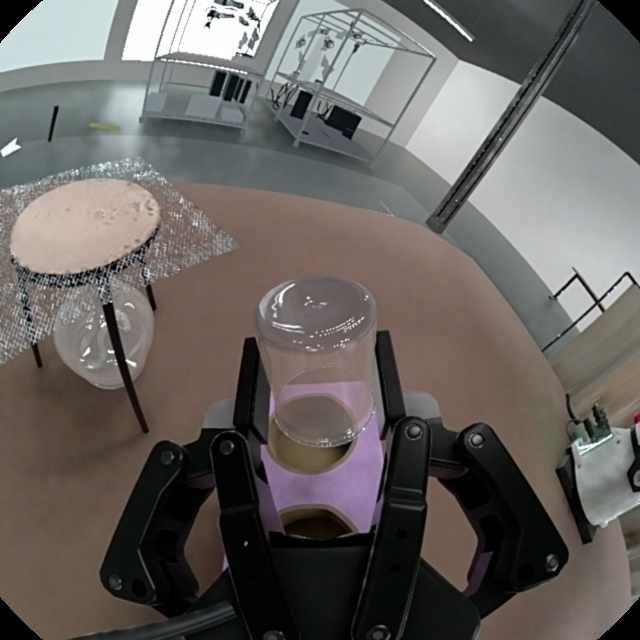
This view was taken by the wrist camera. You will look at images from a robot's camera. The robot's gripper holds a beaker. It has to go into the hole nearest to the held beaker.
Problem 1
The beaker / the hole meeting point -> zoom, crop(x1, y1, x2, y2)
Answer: crop(160, 220, 440, 500)
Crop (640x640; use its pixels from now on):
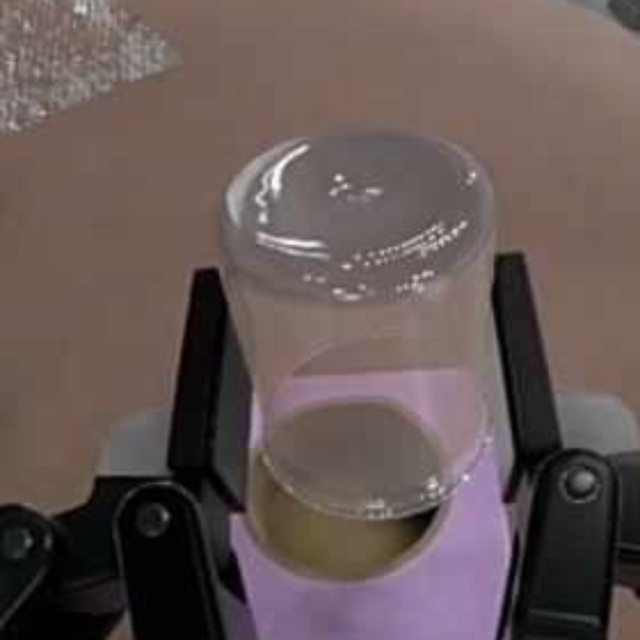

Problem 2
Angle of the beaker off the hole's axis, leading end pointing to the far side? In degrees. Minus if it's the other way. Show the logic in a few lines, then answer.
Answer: If it were straight, the beaker would be seen about 35° from end-on
It's seen about 37° from end-on
Its rear end leans 37 - 35 = 2° to the far side, so its leading end points to the near side
So: -2

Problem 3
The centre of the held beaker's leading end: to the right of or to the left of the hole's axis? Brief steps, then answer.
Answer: Leading end at (376, 415), hole at (345, 480)
Gap along the axis ≈ 34.1 mm
Pushed straight in, it lands at (387, 491)
Its miss has a component of 39.8 px right
Scale that way ≈ 3.97 px/mm
Offset = 39.8 / 3.97 = 10.0 mm
So: Right

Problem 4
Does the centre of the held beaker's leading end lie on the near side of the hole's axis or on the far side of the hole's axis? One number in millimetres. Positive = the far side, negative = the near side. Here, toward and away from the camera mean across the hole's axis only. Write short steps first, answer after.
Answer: Leading end at (376, 415), hole at (345, 480)
Gap along the axis ≈ 34.1 mm
Pushed straight in, it lands at (387, 491)
Its miss has a component of 18.5 px to the near side
Scale that way ≈ 3.39 px/mm
Offset = 18.5 / 3.39 = 5.5 mm
So: -5.5

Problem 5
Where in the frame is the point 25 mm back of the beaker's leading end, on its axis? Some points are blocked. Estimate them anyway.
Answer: (367, 335)

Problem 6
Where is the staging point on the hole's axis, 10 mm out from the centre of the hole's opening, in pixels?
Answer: (340, 460)

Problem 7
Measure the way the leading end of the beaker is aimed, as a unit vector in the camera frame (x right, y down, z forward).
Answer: [0.08, 0.79, 0.60]

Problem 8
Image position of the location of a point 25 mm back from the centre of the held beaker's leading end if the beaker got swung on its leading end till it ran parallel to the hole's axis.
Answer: (365, 338)

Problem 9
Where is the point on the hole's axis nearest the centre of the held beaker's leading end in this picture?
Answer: (326, 404)
